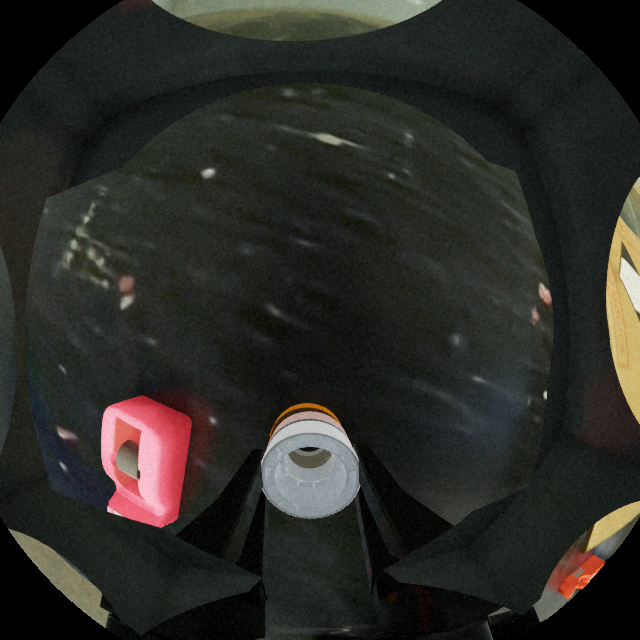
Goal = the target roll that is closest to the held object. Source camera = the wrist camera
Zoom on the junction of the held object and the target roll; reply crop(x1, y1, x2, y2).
crop(210, 380, 380, 550)
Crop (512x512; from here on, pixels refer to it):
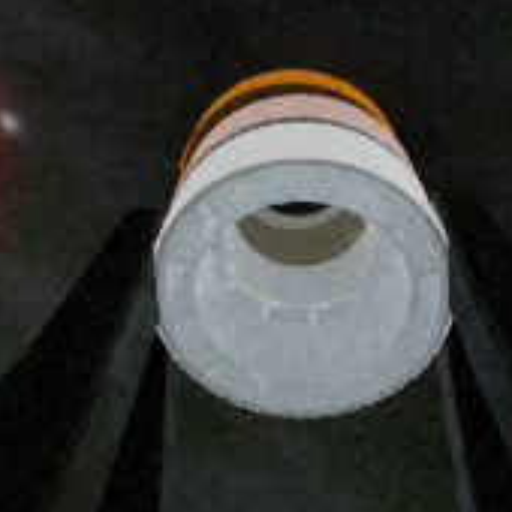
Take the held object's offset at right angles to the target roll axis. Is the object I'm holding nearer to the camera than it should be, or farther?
It's nearer than it should be.
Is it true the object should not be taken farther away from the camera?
No
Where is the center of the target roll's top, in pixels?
[300, 239]
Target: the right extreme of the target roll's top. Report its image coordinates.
[434, 236]
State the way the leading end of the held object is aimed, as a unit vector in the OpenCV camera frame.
[-0.04, 0.16, 0.99]
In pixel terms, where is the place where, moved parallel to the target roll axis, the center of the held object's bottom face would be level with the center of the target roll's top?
[301, 199]
